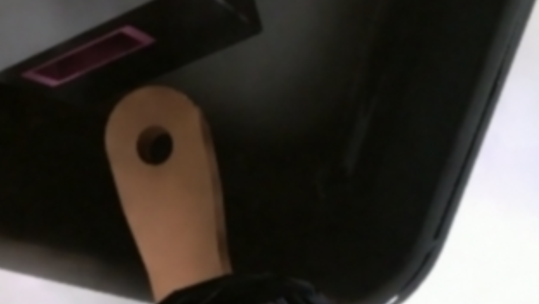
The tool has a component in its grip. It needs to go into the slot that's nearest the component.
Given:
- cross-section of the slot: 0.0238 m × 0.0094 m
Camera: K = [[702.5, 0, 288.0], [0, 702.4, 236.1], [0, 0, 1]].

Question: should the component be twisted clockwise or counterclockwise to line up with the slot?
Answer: counterclockwise

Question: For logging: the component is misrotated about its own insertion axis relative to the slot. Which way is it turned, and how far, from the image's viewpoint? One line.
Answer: clockwise 10 degrees

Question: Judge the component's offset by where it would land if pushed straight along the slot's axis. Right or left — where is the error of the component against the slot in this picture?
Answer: Right

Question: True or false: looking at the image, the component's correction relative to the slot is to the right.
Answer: False

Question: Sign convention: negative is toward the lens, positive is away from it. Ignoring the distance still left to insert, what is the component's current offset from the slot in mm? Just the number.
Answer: 4

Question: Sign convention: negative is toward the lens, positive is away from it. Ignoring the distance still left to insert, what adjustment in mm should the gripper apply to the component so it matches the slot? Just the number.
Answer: -4

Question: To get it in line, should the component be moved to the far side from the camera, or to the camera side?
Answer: To the camera side, 4 mm.
